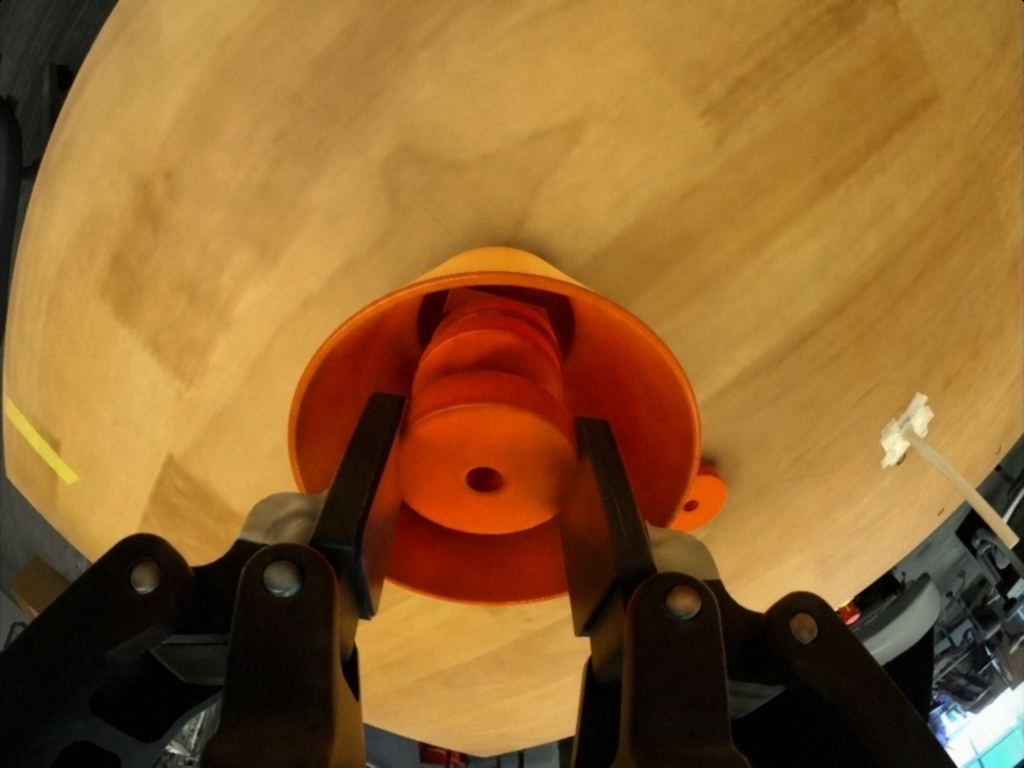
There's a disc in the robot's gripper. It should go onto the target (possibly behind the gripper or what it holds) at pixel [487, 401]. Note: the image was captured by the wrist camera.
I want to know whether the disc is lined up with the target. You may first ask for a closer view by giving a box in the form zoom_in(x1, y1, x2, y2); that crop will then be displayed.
zoom_in(320, 270, 640, 590)
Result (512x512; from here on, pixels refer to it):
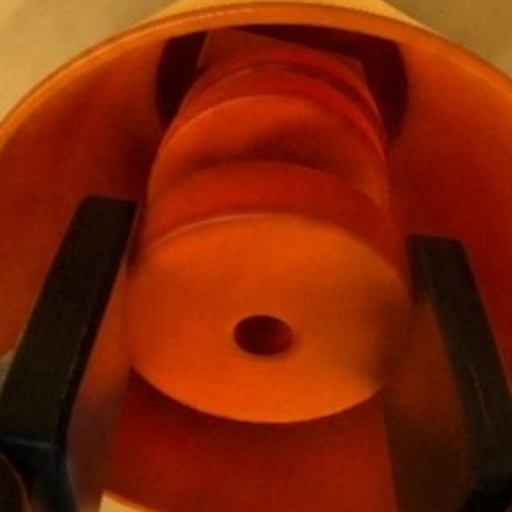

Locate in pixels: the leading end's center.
x=265, y=277

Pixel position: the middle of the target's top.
x=268, y=209

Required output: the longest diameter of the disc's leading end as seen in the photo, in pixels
285 px

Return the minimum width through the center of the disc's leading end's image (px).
209 px

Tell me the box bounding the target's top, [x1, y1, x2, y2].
[146, 93, 392, 307]

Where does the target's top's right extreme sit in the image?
x=392, y=215

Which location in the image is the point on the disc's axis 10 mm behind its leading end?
x=262, y=336

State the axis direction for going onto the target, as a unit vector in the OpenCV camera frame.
[-0.03, -0.47, 0.88]

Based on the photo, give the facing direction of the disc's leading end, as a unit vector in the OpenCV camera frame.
[0.00, -0.59, 0.81]

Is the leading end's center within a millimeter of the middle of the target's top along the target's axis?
No

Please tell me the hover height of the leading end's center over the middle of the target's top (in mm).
17 mm

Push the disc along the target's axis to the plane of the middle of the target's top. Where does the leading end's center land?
x=268, y=209

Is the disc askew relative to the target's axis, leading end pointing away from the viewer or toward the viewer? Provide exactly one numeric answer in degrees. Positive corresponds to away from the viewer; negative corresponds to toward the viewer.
-8.1

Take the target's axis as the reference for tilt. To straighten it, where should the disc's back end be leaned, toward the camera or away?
It should be leaned toward the camera.

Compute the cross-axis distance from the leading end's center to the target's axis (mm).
0 mm
